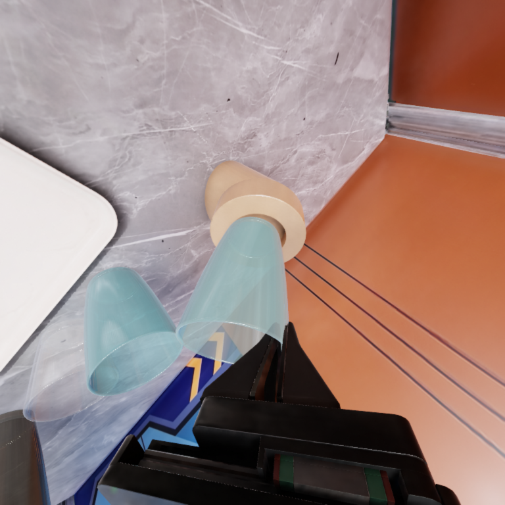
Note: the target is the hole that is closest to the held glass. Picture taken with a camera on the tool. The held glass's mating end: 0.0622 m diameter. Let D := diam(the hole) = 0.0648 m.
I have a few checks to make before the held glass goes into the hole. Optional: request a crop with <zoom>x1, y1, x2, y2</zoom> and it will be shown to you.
<zoom>140, 150, 380, 390</zoom>
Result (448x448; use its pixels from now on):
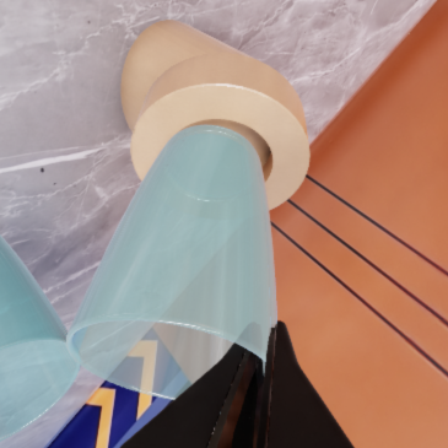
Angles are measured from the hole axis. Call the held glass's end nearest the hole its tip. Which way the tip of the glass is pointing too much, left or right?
It points too much to the right.
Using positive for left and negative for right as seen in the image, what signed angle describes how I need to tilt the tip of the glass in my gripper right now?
3°
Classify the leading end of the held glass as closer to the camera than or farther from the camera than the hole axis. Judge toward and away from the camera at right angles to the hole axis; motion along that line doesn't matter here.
Closer
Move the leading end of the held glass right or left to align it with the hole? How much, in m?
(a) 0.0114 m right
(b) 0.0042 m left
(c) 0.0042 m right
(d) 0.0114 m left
c
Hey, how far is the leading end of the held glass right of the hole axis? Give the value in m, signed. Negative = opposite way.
-0.0042
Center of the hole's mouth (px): (218, 163)
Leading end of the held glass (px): (211, 163)
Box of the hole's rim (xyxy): [165, 119, 272, 199]
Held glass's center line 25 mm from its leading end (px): (205, 195)
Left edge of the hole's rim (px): (165, 157)
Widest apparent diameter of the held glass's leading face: 98 px
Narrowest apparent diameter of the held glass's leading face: 72 px
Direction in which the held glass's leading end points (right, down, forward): [0.14, -0.72, 0.68]
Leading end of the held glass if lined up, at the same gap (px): (217, 174)
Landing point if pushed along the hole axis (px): (212, 153)
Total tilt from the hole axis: 3°
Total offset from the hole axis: 0.0087 m
